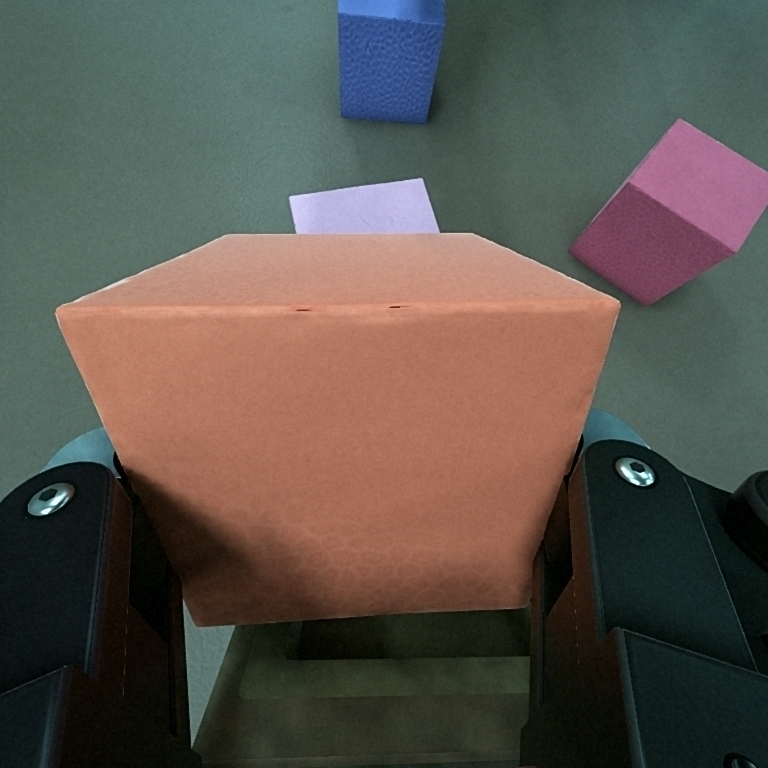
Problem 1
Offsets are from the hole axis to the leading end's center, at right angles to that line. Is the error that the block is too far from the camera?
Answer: No
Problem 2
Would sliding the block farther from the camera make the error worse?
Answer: No
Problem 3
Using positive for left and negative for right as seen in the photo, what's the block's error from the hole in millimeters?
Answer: +17.1 mm
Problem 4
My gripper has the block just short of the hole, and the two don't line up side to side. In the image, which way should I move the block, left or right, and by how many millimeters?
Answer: Right, 17.1 mm
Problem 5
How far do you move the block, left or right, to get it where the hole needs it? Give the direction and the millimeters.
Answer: 17.1 mm right
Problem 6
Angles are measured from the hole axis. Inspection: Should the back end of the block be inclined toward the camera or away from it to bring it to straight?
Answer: The back end should be inclined 12° away from the camera.
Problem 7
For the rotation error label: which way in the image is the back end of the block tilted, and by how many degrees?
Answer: Left, 2°
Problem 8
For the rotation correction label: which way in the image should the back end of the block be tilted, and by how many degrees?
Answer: Right, 2°
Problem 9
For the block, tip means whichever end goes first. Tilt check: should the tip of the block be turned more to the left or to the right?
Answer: left
